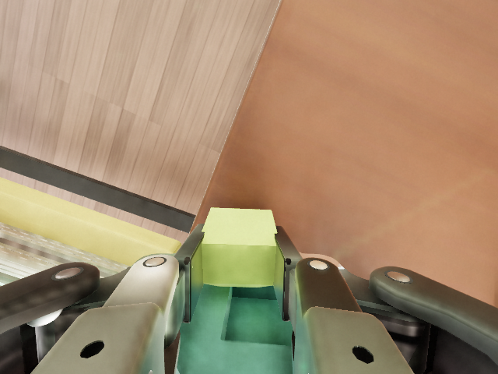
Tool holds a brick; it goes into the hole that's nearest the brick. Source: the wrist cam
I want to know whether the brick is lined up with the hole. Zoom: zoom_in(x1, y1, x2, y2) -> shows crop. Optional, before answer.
zoom_in(80, 64, 390, 374)
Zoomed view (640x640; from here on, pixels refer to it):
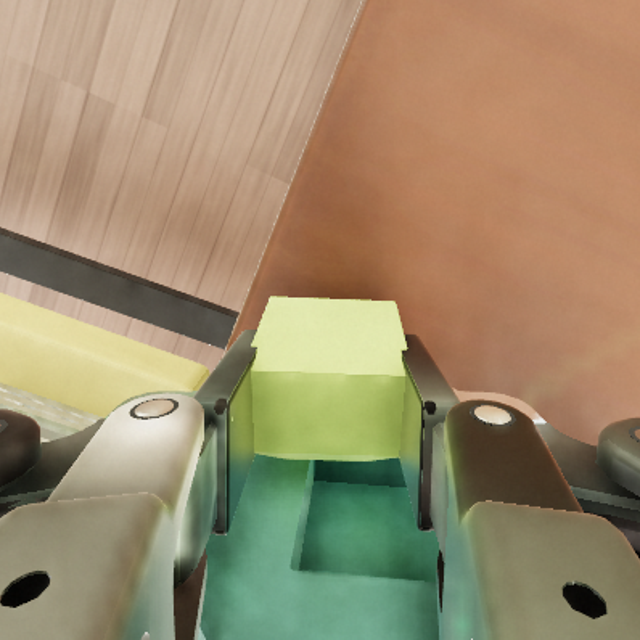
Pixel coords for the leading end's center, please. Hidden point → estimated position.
(328, 417)
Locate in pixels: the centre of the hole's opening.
(390, 494)
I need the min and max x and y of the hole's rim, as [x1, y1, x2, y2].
[289, 432, 502, 587]
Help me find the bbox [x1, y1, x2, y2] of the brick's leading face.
[258, 380, 391, 466]
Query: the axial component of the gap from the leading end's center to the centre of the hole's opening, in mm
6
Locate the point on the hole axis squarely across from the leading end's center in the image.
(392, 468)
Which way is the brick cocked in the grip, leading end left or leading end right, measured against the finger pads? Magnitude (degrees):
1° left
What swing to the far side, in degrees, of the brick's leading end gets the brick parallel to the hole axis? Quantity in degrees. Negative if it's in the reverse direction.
-5
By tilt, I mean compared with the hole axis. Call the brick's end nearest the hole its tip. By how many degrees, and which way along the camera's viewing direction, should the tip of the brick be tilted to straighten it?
5° toward the camera
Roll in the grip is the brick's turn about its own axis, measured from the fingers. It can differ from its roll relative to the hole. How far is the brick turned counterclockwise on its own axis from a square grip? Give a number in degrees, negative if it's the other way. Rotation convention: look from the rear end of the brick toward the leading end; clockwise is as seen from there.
0
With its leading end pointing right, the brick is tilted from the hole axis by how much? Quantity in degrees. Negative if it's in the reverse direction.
0
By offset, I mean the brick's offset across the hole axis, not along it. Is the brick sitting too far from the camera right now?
Yes
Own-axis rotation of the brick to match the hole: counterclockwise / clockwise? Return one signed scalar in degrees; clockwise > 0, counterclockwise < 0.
+3
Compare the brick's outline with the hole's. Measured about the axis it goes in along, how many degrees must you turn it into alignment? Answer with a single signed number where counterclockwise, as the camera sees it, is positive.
-3 degrees
